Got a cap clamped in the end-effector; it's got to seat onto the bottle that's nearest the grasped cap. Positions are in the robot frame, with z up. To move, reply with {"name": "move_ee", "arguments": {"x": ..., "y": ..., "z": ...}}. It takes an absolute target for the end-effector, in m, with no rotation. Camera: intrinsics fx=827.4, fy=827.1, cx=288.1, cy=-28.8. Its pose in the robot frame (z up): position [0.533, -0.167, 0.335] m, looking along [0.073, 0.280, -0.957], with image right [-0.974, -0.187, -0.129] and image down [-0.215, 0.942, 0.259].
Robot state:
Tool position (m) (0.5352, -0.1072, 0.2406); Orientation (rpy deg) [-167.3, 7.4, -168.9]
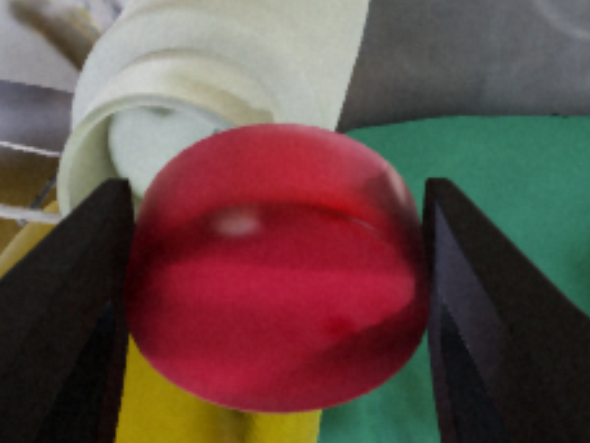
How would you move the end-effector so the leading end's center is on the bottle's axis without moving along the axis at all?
{"name": "move_ee", "arguments": {"x": 0.5532, "y": -0.1040, "z": 0.2406}}

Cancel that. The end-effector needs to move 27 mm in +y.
{"name": "move_ee", "arguments": {"x": 0.5352, "y": -0.0802, "z": 0.2406}}

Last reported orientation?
[-167.3, 7.4, -168.9]
